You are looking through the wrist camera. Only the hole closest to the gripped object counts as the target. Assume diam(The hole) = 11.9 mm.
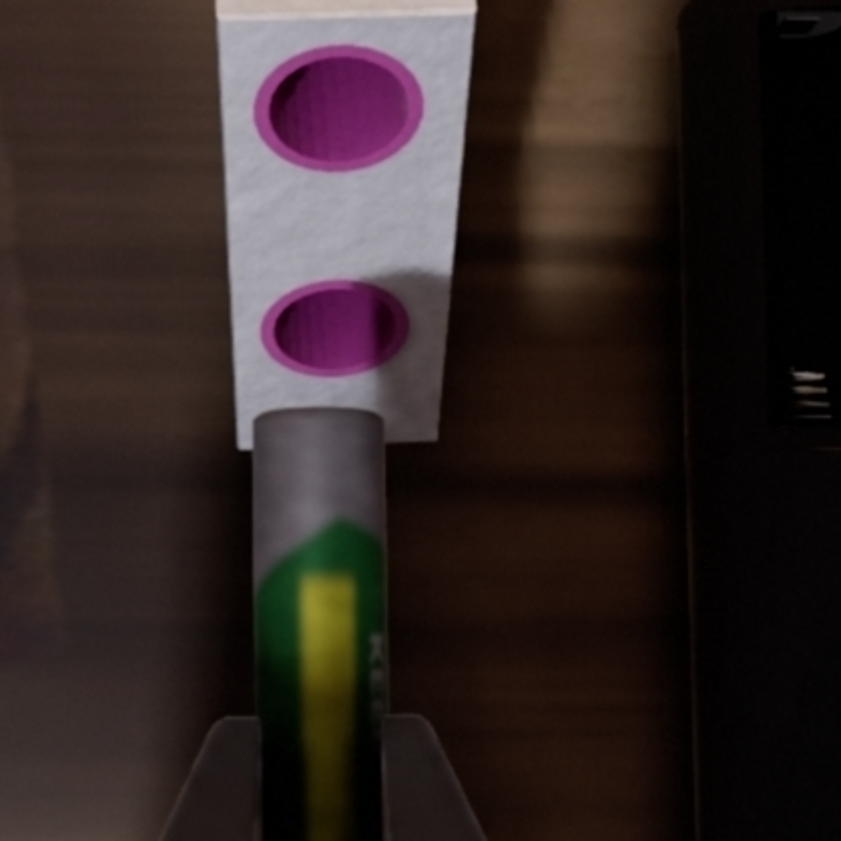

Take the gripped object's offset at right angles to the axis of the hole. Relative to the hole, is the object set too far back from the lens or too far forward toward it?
Too far back from the lens, 5.0 mm.

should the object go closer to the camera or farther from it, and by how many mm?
closer to the camera, 5.0 mm

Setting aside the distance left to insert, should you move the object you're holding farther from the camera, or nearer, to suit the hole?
Nearer

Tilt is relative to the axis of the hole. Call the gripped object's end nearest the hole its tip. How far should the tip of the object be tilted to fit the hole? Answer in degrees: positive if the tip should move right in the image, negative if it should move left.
-4°

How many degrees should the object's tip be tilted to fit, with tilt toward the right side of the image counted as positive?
-4°

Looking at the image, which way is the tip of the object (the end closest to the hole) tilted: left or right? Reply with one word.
right

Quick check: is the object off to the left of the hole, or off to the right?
It's off to the left.

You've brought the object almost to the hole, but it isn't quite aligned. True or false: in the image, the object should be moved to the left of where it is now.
False

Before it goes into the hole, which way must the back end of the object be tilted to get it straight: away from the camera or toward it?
The back end must be tilted 31° toward the camera.

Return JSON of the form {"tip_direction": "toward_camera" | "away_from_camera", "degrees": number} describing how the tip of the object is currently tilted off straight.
{"tip_direction": "toward_camera", "degrees": 31}
